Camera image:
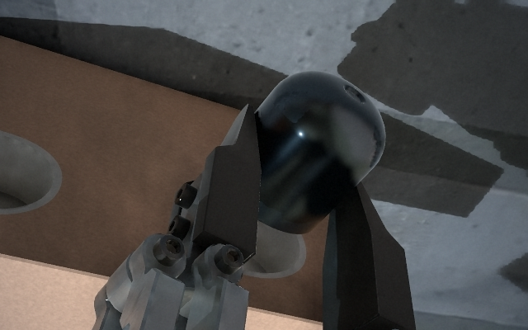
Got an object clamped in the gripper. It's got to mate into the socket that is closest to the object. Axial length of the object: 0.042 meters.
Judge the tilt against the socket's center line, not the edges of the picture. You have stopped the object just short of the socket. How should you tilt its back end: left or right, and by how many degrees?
Left, 12°

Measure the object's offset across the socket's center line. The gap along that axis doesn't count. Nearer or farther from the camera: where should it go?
nearer

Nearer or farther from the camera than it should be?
farther

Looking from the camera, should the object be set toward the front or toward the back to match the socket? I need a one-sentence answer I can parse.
It should be set toward the front.
